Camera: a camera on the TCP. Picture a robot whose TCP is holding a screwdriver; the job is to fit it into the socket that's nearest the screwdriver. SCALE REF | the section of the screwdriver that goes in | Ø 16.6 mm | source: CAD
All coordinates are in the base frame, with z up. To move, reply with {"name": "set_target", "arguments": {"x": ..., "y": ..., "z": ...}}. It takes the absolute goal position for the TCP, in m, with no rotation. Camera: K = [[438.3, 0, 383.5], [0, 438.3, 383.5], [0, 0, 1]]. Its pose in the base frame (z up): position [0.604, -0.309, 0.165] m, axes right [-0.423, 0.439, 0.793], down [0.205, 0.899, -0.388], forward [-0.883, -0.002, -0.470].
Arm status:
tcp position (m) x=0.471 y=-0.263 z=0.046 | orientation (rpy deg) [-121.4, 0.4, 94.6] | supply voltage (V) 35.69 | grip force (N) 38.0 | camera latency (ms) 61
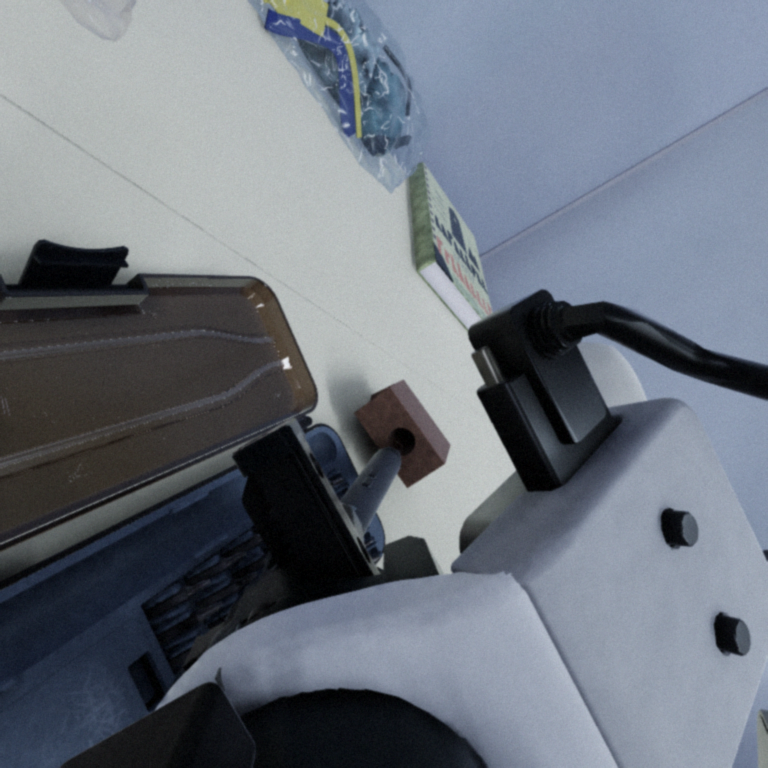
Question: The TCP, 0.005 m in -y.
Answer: {"name": "set_target", "arguments": {"x": 0.471, "y": -0.268, "z": 0.046}}
